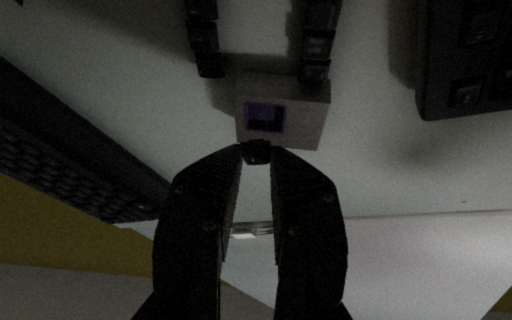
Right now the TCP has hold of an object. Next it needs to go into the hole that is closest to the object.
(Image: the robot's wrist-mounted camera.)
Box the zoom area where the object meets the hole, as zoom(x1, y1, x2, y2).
zoom(210, 80, 310, 180)
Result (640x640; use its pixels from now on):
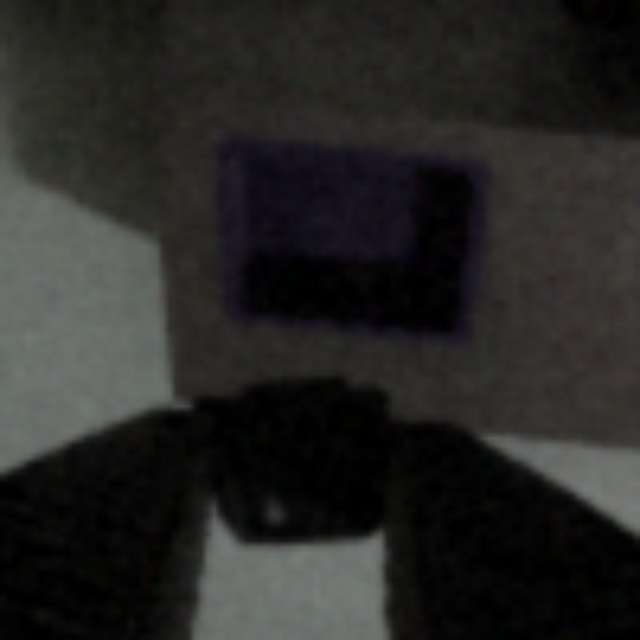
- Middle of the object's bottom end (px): [301, 415]
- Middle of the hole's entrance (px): [349, 246]
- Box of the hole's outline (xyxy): [232, 149, 473, 335]
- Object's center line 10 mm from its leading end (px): [298, 494]
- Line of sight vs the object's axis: 47 degrees
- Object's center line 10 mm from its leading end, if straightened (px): [286, 499]
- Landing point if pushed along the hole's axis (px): [331, 249]
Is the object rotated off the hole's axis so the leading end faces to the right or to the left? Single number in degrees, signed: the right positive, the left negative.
-6
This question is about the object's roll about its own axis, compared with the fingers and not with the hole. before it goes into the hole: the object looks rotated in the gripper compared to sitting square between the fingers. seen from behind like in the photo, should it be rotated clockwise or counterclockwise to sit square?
clockwise
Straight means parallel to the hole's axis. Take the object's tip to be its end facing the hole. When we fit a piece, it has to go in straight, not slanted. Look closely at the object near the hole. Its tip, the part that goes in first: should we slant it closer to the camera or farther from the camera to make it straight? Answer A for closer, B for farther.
A
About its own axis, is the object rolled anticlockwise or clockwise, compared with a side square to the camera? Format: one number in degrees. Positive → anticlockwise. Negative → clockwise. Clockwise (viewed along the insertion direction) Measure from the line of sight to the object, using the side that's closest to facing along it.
9
